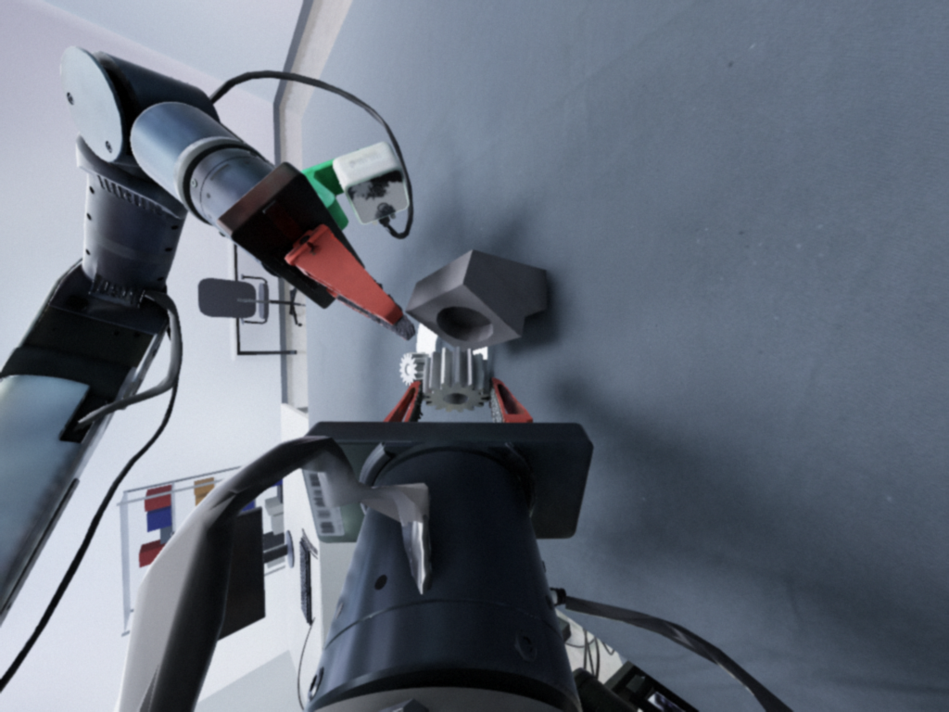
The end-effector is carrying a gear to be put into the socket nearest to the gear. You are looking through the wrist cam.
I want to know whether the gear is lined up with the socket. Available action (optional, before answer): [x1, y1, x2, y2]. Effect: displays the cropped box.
[390, 250, 600, 460]
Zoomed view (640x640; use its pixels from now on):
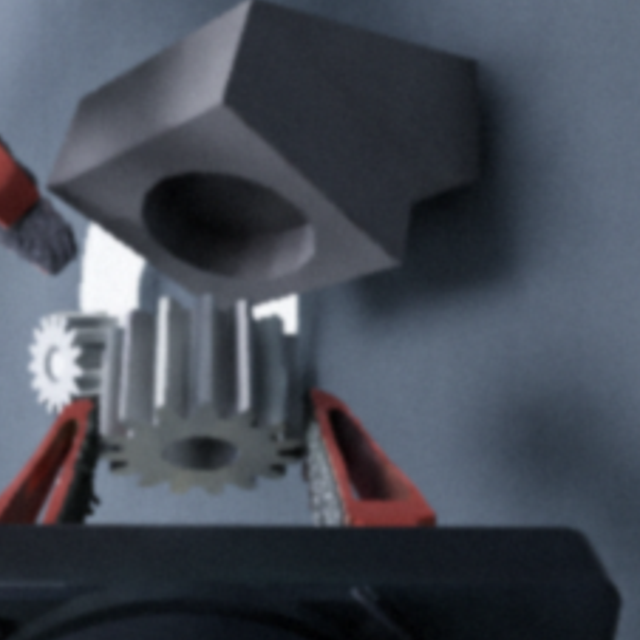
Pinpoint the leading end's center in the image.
(202, 349)
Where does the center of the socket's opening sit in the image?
(227, 229)
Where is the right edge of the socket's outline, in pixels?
(313, 252)
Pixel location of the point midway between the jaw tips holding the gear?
(203, 401)
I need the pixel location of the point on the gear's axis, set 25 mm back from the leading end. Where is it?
(200, 453)
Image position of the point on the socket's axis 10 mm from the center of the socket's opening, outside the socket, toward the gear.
(218, 262)
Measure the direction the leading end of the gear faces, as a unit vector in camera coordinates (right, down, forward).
[-0.02, -0.83, 0.55]
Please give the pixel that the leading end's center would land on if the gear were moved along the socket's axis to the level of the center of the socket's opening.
(241, 200)
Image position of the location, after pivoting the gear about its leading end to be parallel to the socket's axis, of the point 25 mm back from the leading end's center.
(174, 454)
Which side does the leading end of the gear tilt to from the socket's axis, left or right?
left
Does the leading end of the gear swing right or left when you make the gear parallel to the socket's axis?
right
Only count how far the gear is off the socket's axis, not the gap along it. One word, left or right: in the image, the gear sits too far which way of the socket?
right
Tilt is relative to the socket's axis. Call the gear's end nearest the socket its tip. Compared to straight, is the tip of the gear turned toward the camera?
No
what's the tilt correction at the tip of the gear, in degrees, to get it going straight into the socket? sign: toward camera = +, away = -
+6°
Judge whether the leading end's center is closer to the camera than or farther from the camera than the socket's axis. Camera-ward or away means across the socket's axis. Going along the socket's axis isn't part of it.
closer
